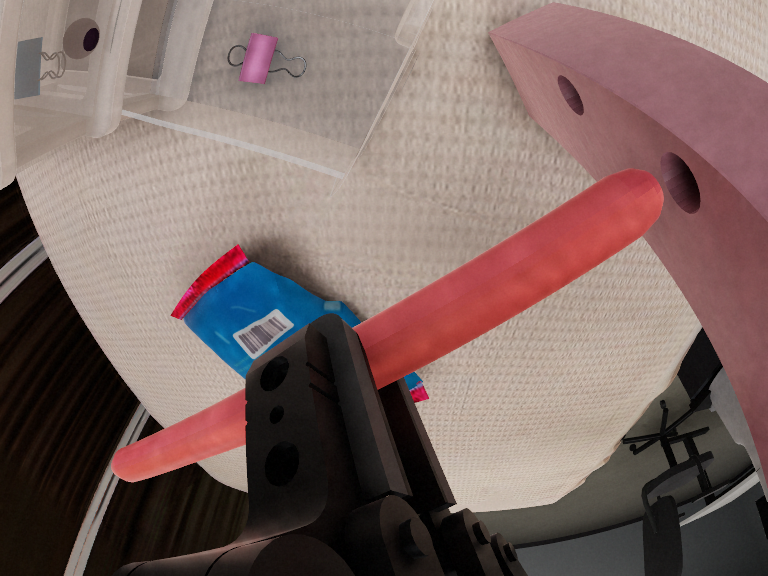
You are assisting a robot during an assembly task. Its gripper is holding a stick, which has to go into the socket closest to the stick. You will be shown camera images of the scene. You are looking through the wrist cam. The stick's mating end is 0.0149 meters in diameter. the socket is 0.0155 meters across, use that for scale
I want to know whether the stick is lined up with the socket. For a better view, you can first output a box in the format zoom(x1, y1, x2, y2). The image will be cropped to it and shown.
zoom(438, 80, 768, 410)
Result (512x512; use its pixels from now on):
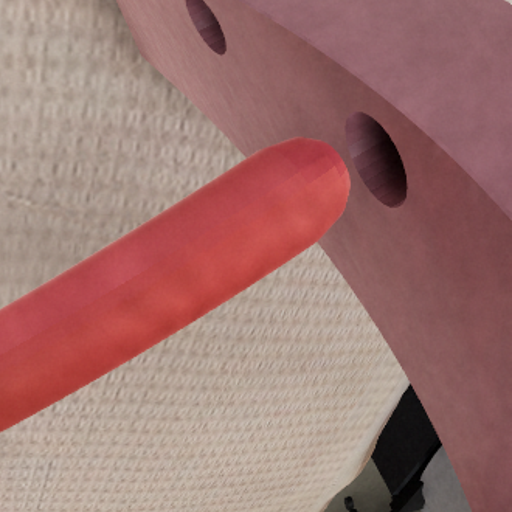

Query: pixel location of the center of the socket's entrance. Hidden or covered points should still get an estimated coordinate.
(375, 160)

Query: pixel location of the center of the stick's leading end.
(328, 169)

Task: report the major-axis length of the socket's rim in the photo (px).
105 px

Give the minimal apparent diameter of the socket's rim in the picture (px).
45 px

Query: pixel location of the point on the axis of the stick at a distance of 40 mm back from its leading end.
(105, 306)

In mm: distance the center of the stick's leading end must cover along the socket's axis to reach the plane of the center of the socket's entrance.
9.6 mm

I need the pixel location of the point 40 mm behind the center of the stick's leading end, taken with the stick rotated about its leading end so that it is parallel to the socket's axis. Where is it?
(95, 292)

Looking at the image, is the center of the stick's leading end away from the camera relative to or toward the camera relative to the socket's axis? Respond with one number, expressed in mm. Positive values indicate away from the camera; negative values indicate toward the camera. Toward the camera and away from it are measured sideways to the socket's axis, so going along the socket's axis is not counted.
-2.2

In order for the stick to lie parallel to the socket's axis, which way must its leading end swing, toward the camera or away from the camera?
Toward

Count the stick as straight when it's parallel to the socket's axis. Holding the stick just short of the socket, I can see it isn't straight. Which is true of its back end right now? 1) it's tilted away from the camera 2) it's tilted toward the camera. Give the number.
2

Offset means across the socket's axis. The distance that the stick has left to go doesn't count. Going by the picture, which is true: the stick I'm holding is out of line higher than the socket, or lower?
higher

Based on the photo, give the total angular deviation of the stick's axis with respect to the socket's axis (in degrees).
11°
